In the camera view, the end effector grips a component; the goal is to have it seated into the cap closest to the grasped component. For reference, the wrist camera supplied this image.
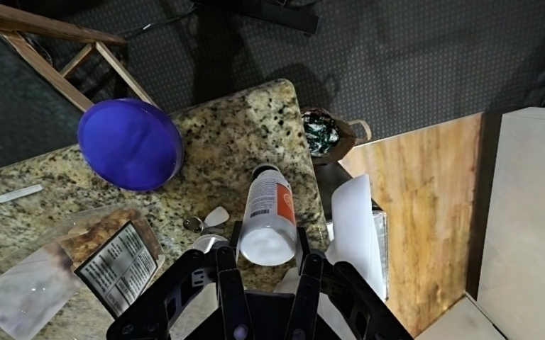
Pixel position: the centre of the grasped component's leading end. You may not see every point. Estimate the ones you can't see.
[270, 182]

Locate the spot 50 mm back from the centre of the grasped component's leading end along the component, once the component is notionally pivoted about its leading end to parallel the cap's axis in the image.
[270, 202]

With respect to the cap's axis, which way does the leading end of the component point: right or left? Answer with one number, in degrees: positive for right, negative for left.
1

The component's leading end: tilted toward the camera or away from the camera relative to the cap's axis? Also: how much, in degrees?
Toward, 7 degrees

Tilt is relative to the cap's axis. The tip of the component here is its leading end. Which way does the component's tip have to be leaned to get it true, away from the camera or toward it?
Away

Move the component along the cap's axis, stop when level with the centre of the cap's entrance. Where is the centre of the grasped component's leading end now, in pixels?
[270, 180]

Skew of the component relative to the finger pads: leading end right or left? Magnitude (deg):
0 degrees

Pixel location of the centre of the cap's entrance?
[266, 179]

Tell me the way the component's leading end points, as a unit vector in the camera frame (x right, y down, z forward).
[0.01, -0.49, 0.87]
